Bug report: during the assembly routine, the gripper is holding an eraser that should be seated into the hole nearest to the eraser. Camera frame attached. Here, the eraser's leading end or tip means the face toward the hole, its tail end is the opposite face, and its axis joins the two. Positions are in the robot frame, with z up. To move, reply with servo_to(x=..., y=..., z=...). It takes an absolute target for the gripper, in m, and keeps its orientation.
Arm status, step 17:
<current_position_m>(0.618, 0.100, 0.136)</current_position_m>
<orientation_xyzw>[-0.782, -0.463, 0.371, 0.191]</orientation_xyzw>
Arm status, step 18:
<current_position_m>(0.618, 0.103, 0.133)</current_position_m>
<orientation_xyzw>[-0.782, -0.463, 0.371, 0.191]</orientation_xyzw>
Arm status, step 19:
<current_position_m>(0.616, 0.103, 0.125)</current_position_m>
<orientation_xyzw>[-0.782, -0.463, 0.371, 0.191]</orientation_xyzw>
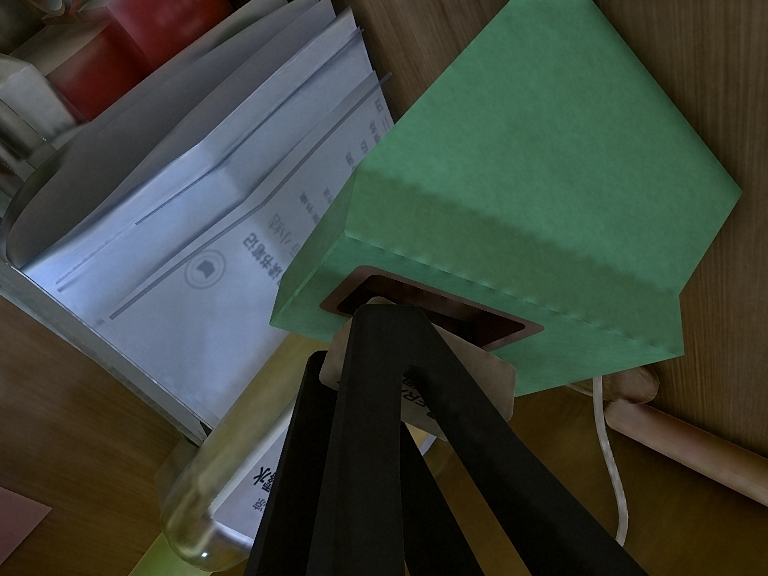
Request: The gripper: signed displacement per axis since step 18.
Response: (-0.002, 0.000, -0.008)
